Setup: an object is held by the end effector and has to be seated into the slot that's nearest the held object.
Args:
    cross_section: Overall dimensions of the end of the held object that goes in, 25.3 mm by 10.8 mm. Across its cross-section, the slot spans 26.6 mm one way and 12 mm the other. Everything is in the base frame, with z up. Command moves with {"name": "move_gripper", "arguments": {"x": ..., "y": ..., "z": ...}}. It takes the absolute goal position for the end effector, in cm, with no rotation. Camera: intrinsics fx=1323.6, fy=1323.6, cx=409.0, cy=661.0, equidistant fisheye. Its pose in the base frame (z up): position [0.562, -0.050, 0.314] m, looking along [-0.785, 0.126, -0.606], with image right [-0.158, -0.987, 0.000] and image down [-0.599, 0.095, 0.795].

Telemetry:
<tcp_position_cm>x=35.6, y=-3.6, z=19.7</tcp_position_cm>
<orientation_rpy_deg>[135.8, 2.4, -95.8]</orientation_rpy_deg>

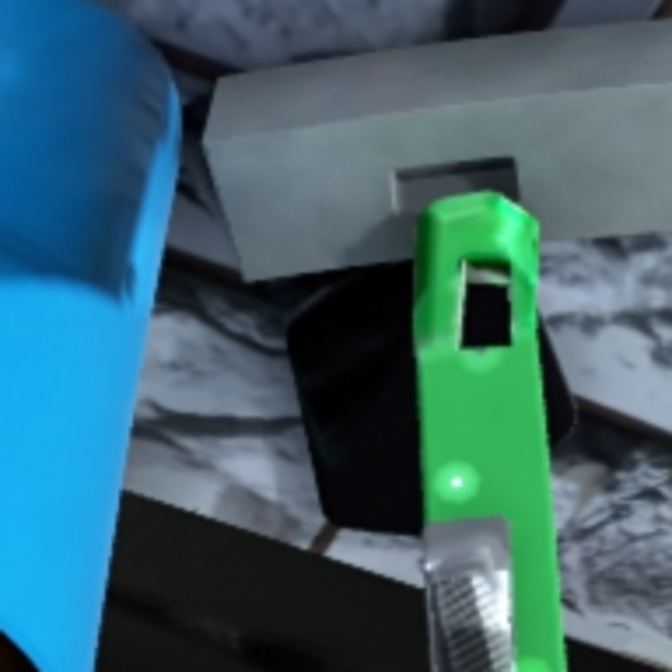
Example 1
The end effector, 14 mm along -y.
{"name": "move_gripper", "arguments": {"x": 35.6, "y": -5.0, "z": 19.7}}
